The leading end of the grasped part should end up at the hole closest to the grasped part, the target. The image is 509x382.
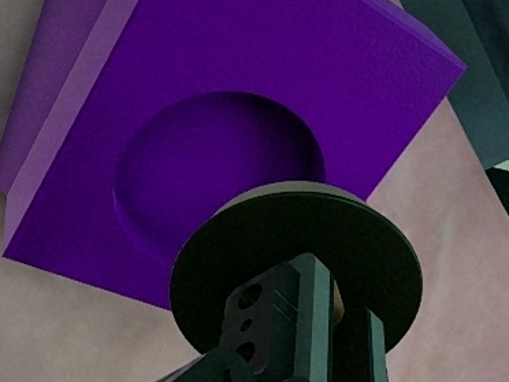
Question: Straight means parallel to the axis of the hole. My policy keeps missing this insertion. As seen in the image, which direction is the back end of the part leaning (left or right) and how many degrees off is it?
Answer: Left, 11.8 degrees

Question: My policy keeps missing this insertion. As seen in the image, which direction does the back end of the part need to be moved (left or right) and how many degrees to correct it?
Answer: Right, 11.8 degrees
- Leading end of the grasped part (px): (295, 263)
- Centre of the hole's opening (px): (223, 190)
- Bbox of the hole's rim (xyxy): [112, 91, 324, 274]
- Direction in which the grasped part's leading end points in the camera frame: [-0.07, -0.64, 0.77]
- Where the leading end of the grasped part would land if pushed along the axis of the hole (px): (263, 184)
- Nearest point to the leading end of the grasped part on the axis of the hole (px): (249, 272)
